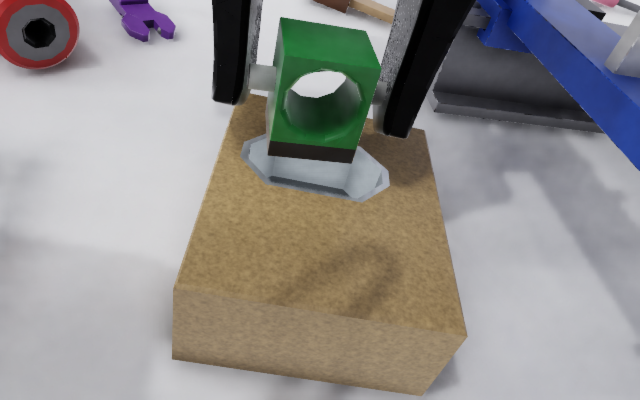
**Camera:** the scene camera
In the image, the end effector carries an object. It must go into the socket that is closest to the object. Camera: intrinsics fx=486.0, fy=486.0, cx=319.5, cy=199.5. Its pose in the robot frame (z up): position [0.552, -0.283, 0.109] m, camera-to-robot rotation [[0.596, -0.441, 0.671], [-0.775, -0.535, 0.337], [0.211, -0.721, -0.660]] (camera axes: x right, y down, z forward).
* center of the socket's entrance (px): (316, 163)
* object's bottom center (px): (306, 137)
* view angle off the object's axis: 56 deg
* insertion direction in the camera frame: [-0.21, 0.72, 0.66]
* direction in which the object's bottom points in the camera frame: [-0.21, 0.73, 0.65]
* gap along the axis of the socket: 6.2 mm
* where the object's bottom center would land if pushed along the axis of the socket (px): (302, 155)
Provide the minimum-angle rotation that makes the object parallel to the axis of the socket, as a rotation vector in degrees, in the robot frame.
[1, 0, 0]
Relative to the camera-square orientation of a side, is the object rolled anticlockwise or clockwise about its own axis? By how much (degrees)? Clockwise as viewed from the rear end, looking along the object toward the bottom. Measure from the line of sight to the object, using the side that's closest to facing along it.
13 deg anticlockwise
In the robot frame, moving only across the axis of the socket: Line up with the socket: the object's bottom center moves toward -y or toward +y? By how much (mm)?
4.7 mm -y
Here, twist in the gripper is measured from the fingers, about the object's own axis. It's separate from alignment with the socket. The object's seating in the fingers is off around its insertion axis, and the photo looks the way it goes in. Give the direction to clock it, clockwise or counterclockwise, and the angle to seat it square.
clockwise, 9°
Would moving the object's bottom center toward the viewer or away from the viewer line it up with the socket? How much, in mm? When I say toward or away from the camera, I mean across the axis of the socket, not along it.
2.0 mm toward
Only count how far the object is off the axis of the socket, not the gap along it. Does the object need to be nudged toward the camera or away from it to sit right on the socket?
Toward it
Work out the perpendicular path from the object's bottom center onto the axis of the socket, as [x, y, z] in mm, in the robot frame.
[0.5, -4.7, 0.0]
